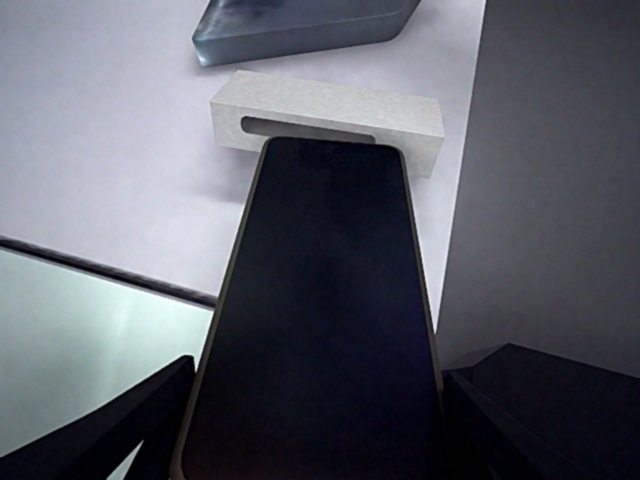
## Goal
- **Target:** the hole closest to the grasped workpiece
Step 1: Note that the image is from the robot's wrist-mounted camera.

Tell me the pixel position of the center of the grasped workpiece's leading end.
(334, 144)

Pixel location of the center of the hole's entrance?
(307, 134)

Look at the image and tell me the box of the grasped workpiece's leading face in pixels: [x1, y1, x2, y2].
[274, 133, 395, 154]

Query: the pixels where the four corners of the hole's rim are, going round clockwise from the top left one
(239, 114), (377, 136), (373, 153), (241, 132)

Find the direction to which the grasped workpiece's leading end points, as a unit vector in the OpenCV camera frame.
[0.06, -0.74, 0.67]

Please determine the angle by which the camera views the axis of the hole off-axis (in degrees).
30°

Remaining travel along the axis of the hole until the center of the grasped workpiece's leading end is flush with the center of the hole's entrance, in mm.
8.4 mm

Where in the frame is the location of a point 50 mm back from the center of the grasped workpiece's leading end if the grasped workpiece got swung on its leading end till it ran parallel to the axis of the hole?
(319, 198)

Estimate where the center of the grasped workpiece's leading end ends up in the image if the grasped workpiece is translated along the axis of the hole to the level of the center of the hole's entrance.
(336, 136)

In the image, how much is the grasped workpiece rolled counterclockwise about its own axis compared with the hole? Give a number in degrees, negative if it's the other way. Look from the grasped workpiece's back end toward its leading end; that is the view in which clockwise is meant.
+1

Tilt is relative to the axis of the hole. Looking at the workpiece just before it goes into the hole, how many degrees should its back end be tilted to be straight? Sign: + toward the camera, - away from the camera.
+2°

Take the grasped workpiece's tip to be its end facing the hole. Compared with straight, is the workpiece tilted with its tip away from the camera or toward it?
It's tilted with its tip toward the camera.

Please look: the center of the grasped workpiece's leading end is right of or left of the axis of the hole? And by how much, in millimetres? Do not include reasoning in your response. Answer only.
right, 16.2 mm

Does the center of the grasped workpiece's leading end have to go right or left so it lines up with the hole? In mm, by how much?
left, 16.2 mm

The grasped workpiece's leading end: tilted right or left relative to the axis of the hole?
left

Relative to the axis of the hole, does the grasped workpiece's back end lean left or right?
right
